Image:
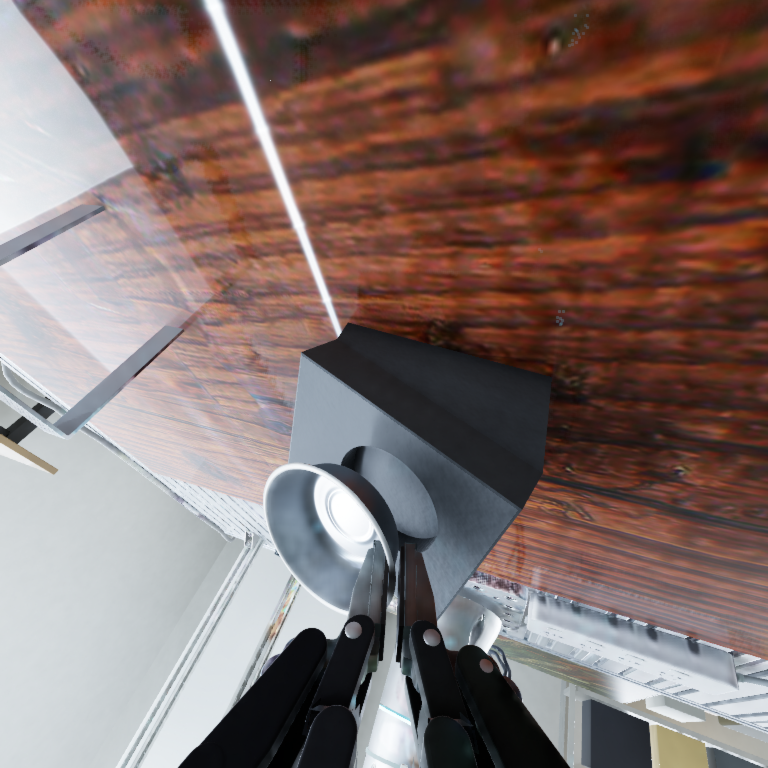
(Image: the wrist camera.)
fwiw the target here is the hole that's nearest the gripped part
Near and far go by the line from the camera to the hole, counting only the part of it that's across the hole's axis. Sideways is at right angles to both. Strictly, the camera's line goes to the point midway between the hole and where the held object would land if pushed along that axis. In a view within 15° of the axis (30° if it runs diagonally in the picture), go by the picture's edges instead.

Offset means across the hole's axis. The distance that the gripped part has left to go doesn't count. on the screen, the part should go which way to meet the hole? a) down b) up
a

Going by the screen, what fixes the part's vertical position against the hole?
Bring it lower

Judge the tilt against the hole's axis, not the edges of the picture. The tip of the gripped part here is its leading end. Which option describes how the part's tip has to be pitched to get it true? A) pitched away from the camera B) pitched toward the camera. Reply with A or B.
B

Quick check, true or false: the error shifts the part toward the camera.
True

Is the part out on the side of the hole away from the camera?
No
